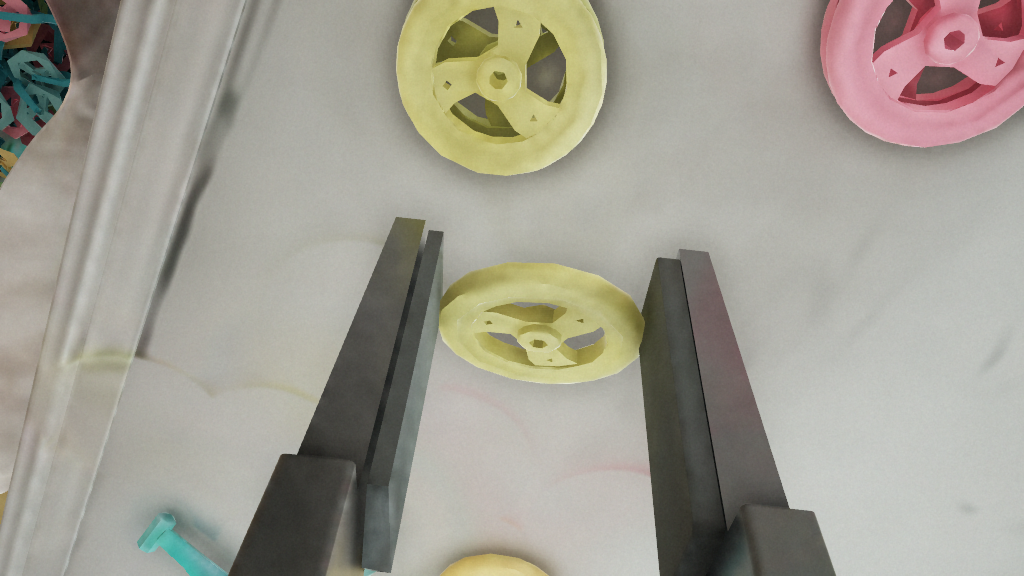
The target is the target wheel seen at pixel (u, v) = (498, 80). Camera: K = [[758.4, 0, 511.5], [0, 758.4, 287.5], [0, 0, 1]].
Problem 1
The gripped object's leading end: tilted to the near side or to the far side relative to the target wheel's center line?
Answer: Near side

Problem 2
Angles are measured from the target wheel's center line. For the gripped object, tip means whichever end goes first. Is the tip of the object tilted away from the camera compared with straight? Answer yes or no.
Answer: no

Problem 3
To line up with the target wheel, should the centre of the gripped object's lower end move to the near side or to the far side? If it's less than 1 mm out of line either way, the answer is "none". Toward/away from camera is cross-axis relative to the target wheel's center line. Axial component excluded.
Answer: Near side
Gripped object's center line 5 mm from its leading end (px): [538, 343]
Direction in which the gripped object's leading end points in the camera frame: [0.12, -0.84, 0.53]
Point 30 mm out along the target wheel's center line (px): [466, 154]

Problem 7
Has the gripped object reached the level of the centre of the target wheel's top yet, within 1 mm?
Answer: No
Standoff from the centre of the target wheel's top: 12 mm
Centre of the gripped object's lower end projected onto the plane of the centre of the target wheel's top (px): [546, 273]
